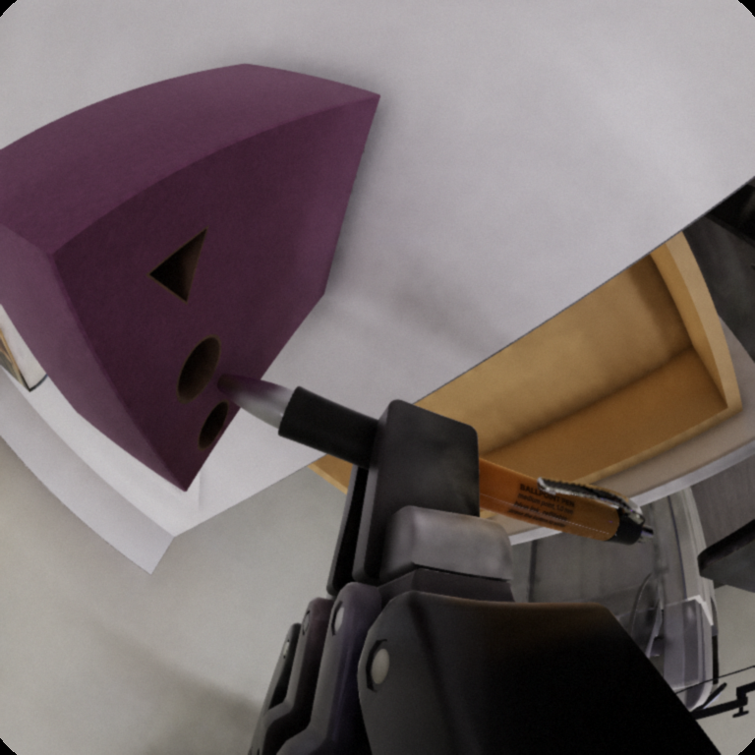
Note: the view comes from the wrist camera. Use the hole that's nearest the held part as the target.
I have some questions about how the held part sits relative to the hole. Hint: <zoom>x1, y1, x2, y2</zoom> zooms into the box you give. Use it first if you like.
<zoom>140, 260, 390, 510</zoom>
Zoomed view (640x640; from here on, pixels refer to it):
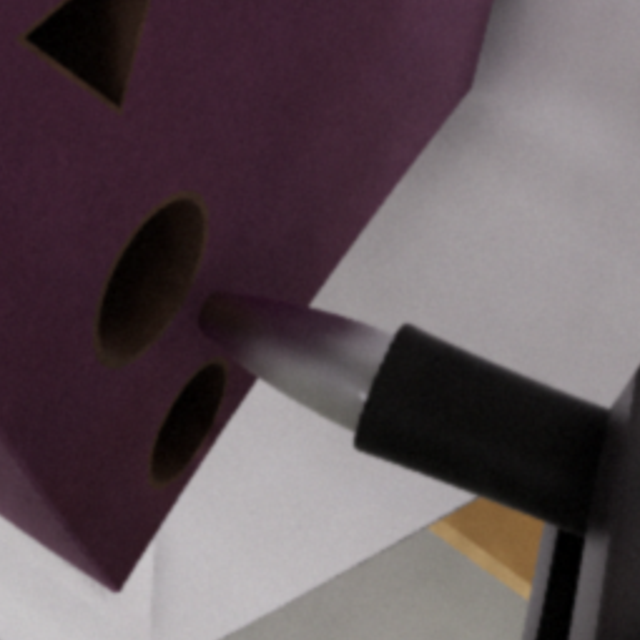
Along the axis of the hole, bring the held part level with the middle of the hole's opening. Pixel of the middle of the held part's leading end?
[189, 300]
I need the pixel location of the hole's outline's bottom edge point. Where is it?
[112, 359]
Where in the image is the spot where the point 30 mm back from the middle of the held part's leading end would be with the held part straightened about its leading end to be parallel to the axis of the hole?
[507, 468]
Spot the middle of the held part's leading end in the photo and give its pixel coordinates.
[205, 309]
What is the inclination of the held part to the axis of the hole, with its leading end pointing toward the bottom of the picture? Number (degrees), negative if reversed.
5
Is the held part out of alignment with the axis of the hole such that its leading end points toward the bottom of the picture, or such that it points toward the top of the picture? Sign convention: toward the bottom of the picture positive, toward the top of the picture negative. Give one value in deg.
5
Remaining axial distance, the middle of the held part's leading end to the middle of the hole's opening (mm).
1.7 mm
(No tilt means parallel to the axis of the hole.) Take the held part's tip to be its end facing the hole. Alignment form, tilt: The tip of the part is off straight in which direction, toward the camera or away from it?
The tip is off straight by 5° toward the camera.
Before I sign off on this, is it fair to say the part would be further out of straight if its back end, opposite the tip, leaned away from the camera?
Yes
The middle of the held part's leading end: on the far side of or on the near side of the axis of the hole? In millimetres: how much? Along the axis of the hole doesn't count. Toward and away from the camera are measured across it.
far side, 8.9 mm
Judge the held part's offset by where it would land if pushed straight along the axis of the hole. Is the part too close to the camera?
No.
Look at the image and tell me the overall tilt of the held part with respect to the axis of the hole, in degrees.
7°
